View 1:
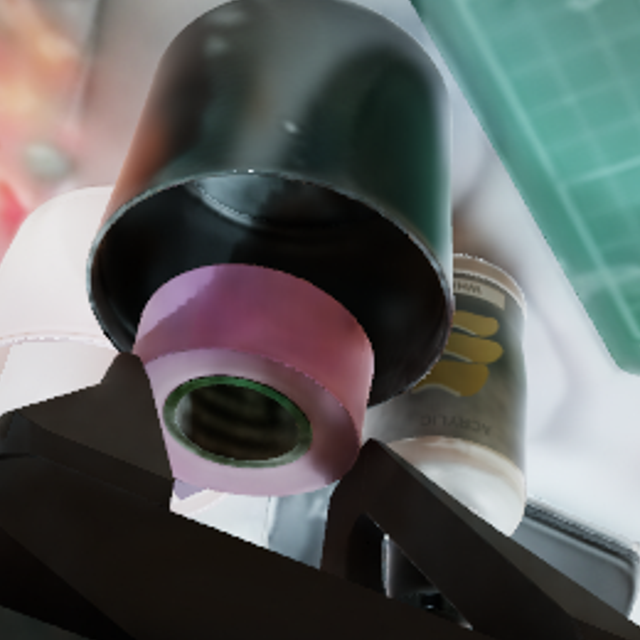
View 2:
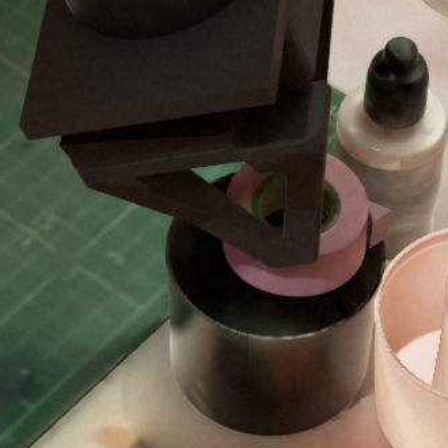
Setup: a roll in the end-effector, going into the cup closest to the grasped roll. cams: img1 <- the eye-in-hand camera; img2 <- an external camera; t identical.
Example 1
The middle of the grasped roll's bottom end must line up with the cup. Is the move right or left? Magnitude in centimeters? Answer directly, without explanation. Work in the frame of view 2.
0.51 cm left

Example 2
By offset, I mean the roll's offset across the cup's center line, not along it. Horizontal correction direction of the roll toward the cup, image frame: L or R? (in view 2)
L

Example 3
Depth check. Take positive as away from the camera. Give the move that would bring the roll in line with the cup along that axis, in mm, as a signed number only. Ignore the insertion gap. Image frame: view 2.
-0.8

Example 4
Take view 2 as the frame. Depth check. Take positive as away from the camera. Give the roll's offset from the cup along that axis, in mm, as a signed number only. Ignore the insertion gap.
+0.8

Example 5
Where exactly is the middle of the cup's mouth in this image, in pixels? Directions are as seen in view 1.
(266, 309)

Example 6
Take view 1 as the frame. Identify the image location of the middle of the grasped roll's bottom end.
(255, 346)

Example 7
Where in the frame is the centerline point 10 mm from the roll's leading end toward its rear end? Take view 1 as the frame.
(245, 390)

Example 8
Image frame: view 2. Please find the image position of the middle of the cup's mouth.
(275, 250)

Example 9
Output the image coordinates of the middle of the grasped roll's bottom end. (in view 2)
(293, 240)

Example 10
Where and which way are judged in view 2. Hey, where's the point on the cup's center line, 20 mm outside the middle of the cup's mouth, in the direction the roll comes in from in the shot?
(278, 207)

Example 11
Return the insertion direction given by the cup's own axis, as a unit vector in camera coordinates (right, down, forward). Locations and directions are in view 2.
[-0.05, 0.63, 0.77]

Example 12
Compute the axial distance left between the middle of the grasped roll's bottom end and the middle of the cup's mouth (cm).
0.44

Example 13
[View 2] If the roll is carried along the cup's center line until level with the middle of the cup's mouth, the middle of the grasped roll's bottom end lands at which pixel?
(293, 249)

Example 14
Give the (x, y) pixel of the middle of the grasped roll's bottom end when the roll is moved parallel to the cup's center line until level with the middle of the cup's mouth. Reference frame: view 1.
(258, 327)
